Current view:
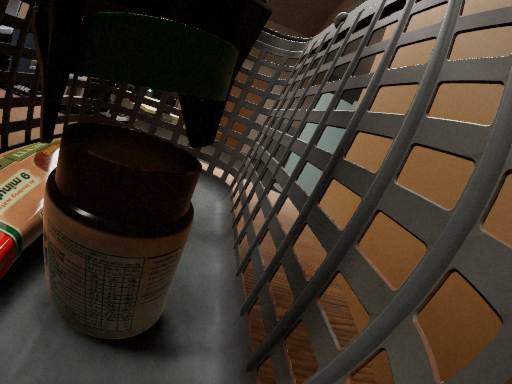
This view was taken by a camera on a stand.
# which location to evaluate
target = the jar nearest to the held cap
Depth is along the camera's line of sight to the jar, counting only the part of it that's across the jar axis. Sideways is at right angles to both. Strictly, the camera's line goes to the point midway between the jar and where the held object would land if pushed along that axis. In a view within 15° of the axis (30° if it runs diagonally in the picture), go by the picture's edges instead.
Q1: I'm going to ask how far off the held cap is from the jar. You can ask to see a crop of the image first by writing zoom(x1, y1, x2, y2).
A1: zoom(0, 0, 310, 310)
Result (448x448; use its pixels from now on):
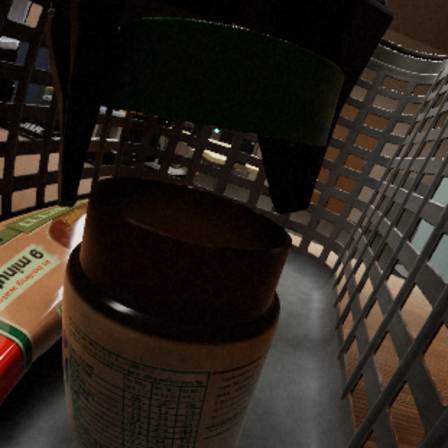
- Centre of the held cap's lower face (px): (212,119)
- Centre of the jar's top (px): (193,208)
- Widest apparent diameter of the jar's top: 210 px
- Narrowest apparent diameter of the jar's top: 54 px
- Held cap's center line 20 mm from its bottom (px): (232,51)
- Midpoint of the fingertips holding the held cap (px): (199,201)
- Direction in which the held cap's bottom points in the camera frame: [-0.30, 0.89, 0.35]
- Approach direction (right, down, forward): [-0.39, 0.89, 0.25]
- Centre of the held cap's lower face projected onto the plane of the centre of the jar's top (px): (185,200)

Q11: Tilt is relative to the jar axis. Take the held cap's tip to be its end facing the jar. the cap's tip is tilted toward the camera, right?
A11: no

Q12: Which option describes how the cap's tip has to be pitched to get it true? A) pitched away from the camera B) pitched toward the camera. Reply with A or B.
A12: B

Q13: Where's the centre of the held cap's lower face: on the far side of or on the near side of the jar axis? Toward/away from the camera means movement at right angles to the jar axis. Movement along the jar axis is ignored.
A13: Far side

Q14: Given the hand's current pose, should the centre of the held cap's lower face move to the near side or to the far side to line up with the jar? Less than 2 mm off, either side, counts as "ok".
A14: Near side

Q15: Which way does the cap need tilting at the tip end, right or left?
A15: Left

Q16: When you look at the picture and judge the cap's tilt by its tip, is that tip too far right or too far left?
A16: The tip is too far right.
